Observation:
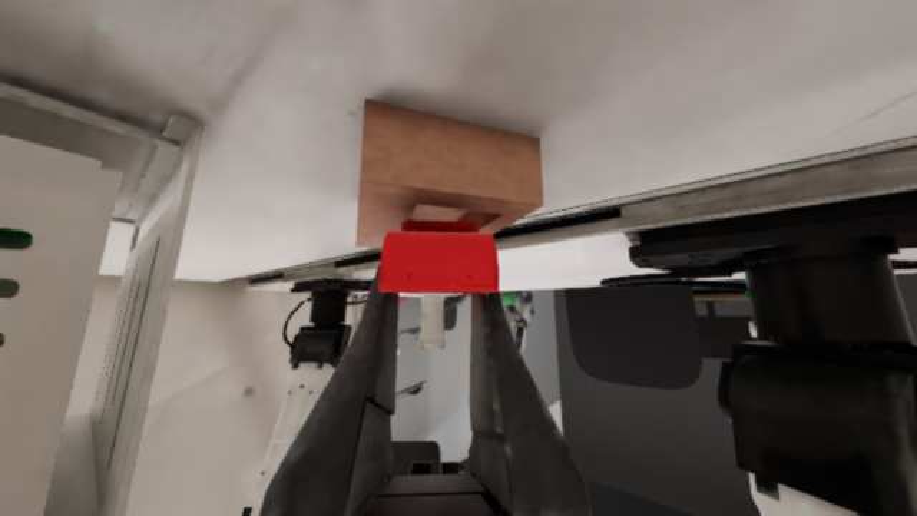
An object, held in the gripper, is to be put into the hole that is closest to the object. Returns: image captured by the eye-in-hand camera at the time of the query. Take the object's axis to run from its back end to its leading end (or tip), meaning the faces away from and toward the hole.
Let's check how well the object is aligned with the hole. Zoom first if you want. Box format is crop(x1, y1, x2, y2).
crop(230, 0, 630, 400)
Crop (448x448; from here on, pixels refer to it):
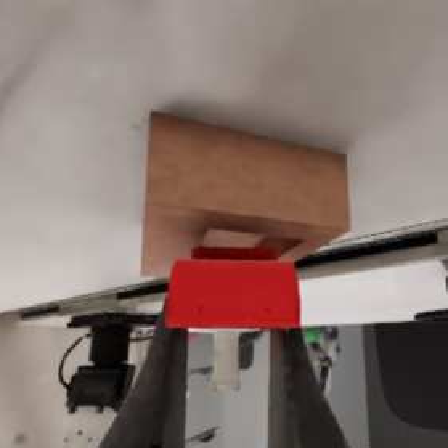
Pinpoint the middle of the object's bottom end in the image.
[234, 257]
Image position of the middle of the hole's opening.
[234, 258]
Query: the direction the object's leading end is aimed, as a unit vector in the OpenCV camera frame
[0.00, -0.99, 0.13]
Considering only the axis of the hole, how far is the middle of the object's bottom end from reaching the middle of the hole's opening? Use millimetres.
7 mm
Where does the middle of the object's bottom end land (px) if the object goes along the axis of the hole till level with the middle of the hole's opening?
[234, 236]
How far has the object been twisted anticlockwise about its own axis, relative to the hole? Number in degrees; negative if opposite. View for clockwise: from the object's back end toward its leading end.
15.6
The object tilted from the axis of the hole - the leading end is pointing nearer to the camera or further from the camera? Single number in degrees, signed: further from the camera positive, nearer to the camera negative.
-3.3
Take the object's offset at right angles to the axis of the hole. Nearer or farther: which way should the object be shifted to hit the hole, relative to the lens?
Farther
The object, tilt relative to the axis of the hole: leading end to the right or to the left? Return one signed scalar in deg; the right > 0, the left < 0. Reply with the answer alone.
0.2
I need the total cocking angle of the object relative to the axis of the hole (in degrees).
3.3
